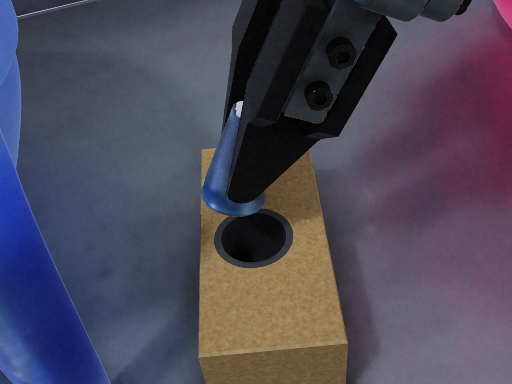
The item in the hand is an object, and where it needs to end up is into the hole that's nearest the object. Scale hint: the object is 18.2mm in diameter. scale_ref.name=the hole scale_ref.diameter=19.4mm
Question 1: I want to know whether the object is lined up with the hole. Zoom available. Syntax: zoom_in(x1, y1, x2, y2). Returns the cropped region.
zoom_in(150, 150, 310, 310)
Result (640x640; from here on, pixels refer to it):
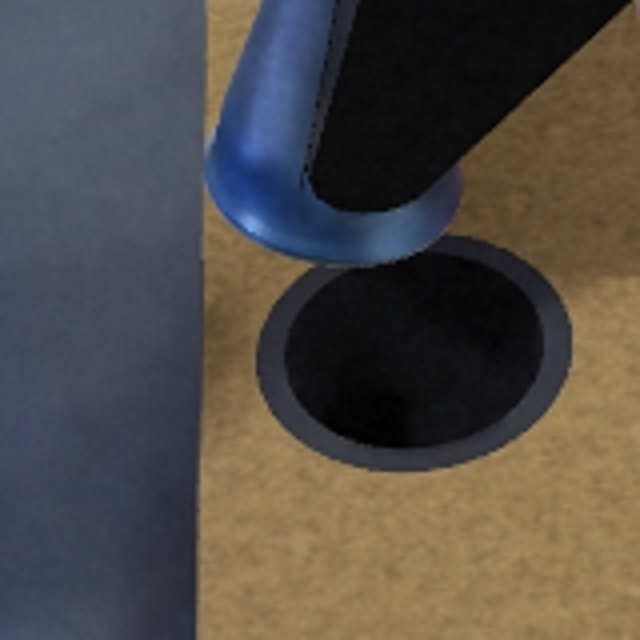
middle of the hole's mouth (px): (413,346)
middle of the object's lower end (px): (333,176)
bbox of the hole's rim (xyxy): [284, 252, 544, 448]
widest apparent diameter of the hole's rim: 260 px
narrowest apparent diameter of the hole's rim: 194 px
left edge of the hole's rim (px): (284,364)
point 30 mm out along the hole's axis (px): (375,43)
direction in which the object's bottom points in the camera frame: [-0.14, 0.74, 0.66]
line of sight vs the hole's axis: 41.8°
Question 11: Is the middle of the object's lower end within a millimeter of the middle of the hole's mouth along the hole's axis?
no
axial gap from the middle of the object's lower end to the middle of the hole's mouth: 16.8 mm
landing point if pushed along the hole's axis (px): (357,336)
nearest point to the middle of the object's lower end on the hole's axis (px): (393,186)
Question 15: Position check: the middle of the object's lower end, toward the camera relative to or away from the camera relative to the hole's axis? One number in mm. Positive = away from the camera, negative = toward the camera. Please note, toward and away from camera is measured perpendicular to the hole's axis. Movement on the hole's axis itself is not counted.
+1.9
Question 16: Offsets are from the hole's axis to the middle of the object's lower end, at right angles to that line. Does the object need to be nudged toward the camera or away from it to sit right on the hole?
Toward it
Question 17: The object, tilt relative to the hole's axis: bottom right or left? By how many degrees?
left, 13.0°
